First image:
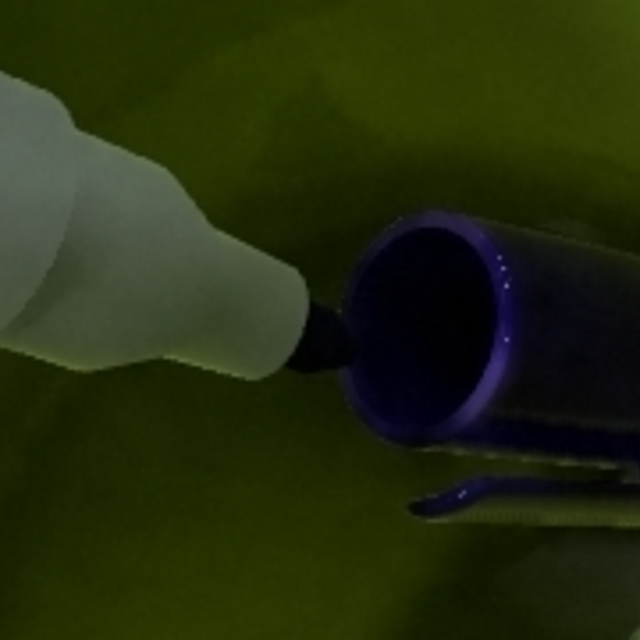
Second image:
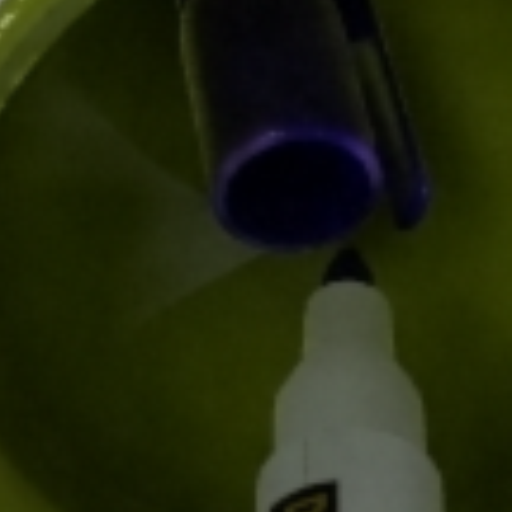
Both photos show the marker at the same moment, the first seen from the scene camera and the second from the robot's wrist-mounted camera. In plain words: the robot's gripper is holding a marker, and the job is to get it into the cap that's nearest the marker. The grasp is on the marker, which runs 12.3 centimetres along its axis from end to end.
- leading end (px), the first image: (353,353)
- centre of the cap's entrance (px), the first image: (419,327)
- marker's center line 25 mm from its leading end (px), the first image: (37,236)
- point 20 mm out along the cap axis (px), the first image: (196,289)
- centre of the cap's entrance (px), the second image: (298,193)
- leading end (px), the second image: (347,251)
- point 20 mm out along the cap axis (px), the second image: (335,355)
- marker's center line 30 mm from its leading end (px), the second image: (349,503)
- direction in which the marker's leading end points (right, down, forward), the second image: [-0.07, -0.77, 0.64]
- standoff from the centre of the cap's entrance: 7.9 mm
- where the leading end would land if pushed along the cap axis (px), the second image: (332,189)
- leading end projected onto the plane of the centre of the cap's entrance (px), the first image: (437,366)

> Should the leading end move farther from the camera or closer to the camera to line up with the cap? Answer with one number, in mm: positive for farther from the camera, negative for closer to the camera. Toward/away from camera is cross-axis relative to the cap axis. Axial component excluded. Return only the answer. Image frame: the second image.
-0.4

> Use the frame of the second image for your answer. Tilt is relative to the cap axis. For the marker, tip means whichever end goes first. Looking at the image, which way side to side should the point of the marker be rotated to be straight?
Left

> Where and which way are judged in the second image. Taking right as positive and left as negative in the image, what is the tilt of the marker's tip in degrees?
9°

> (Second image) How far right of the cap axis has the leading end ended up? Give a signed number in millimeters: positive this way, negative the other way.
3.1

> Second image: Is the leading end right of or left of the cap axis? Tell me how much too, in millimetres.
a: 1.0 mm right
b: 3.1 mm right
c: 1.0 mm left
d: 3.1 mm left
b

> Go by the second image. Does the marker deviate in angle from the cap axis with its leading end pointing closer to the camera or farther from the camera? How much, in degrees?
farther, 4°

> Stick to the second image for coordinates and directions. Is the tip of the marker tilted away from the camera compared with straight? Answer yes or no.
yes

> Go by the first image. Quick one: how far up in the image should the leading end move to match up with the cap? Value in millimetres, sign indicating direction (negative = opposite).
2.3
